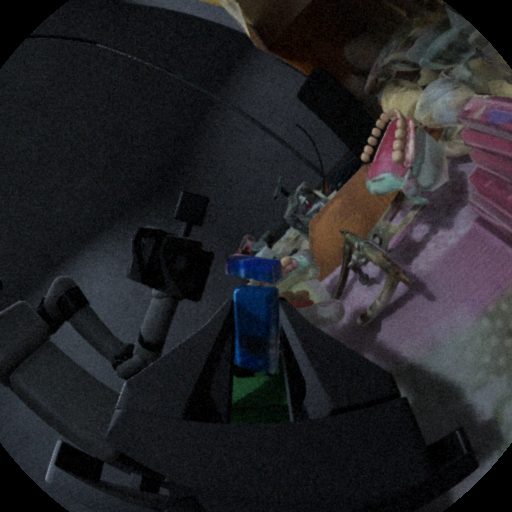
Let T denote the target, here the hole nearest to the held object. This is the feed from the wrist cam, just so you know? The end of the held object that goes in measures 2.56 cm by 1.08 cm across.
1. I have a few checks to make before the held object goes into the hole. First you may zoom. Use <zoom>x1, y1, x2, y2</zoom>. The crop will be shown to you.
<zoom>170, 230, 370, 430</zoom>
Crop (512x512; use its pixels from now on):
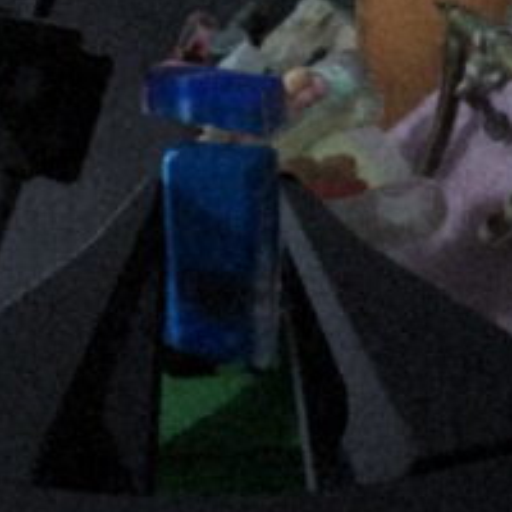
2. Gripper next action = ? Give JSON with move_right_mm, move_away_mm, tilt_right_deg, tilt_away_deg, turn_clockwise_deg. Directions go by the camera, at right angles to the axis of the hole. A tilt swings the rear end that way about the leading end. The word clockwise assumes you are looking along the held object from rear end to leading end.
{"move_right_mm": -0.2, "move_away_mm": 0.0, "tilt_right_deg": 1, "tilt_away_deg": -2, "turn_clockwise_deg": -27}
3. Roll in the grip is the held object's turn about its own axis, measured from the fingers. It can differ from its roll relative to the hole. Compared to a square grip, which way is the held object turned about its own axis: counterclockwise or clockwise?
Clockwise
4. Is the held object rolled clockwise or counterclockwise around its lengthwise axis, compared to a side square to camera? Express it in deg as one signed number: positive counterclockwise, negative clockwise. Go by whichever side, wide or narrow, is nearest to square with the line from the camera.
-17
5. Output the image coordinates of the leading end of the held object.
(221,350)
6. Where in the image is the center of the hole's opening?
(220,356)
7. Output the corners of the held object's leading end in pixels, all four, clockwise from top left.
(179,327), (277,349), (267,375), (164,350)
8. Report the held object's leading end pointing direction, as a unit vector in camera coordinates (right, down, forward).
[-0.03, 0.97, 0.25]
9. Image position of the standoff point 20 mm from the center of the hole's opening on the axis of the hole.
(223,293)
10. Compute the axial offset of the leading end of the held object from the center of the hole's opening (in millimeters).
2.2
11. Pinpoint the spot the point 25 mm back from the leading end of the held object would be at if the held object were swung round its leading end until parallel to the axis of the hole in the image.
(226,268)
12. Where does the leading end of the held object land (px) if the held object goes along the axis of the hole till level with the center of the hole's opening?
(221,356)
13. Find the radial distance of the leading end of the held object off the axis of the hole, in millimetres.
0.2
